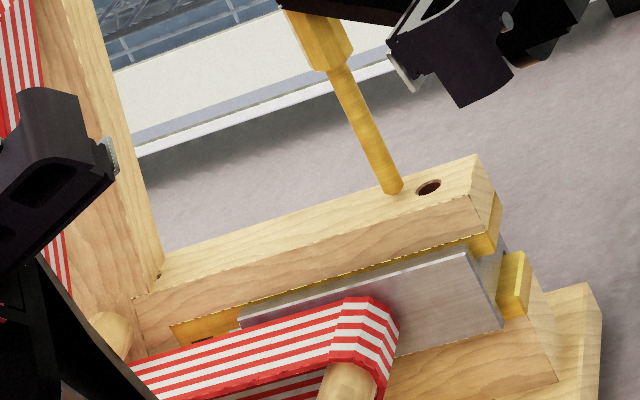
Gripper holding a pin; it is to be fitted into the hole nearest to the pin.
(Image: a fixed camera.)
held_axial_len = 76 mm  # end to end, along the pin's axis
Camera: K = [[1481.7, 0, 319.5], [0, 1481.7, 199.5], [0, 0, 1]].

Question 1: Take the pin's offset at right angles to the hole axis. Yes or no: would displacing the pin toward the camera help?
Yes

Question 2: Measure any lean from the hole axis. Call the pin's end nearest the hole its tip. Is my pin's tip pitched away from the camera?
Yes.

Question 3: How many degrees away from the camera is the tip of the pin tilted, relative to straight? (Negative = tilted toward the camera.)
3°

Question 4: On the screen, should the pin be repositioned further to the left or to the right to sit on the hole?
It should be repositioned further to the right.

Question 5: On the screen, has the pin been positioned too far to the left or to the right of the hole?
It has been positioned too far to the left.
